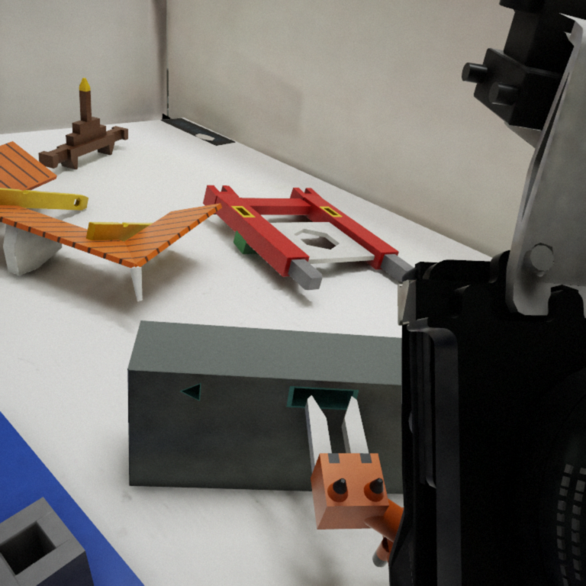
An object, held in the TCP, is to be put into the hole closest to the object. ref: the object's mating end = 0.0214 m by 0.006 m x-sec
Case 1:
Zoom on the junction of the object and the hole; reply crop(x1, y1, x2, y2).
crop(230, 336, 480, 586)
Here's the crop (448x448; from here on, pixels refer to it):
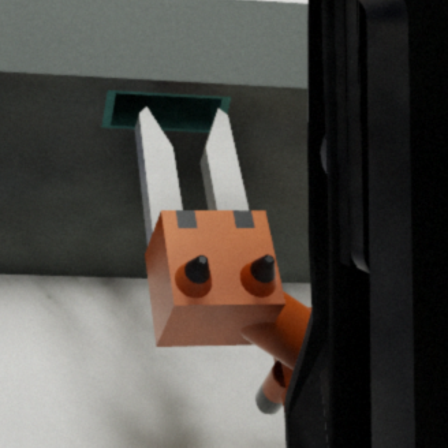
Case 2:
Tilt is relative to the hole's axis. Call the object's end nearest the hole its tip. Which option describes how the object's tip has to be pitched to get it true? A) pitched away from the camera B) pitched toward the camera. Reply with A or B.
A
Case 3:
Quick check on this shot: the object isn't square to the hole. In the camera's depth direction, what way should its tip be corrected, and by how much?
Away from the camera, 14°
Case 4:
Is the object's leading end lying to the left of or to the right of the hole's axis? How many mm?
3 mm right
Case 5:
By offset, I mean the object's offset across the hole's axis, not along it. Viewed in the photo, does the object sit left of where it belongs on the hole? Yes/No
No
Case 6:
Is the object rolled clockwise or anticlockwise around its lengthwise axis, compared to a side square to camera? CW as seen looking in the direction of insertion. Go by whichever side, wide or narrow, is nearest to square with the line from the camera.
Clockwise
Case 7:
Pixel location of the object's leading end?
(180, 114)
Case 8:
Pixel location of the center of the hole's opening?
(166, 112)
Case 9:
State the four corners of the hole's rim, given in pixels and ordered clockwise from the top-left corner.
(115, 93), (222, 99), (214, 130), (110, 125)
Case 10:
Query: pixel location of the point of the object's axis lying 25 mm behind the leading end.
(195, 210)
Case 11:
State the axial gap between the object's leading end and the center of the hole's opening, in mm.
1
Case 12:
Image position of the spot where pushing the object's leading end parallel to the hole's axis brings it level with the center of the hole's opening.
(179, 111)
